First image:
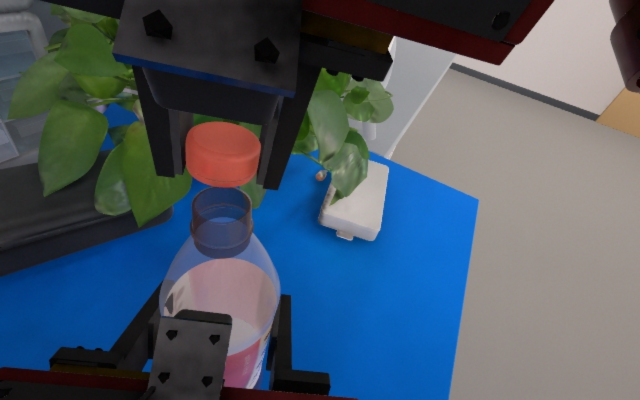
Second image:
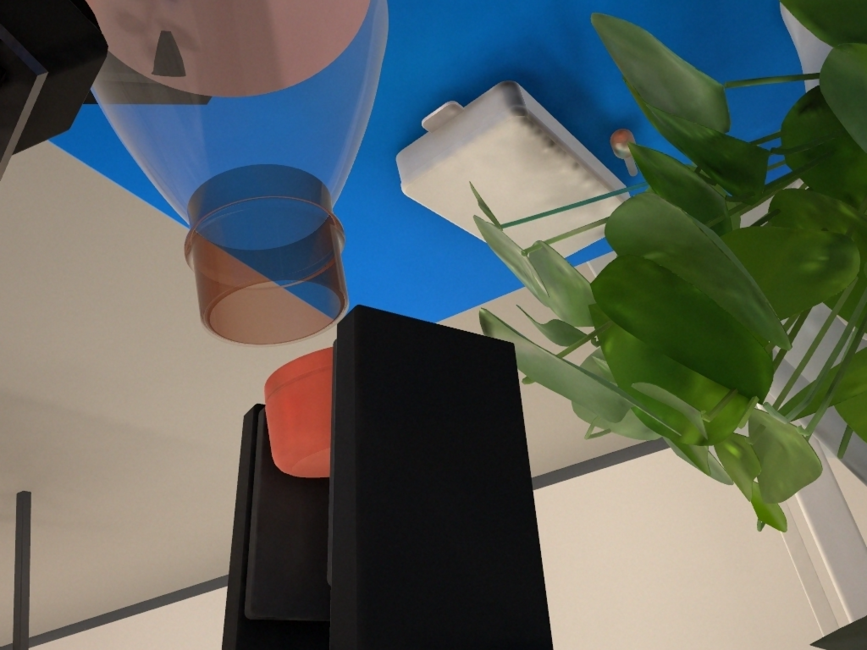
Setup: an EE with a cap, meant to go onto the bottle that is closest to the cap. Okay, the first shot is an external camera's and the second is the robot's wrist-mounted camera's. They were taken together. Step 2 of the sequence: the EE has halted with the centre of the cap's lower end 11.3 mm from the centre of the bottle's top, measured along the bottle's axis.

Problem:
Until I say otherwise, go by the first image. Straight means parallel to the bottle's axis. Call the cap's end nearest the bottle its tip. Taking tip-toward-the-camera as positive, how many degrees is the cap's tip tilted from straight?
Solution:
2 degrees
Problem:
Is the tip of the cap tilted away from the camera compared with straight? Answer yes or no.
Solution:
no
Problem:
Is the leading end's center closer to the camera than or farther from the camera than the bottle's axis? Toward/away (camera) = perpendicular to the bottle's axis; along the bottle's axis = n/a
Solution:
farther
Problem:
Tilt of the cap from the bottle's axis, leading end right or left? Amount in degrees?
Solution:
4 degrees left
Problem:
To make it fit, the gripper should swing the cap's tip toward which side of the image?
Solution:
Right
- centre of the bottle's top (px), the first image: [222, 203]
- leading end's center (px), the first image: [222, 166]
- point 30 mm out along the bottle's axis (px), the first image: [222, 146]
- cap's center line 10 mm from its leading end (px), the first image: [224, 147]
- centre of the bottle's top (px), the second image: [276, 314]
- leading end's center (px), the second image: [349, 372]
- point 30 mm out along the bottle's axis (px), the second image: [300, 482]
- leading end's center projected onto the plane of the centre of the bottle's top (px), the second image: [339, 316]
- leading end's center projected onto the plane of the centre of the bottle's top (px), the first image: [222, 186]
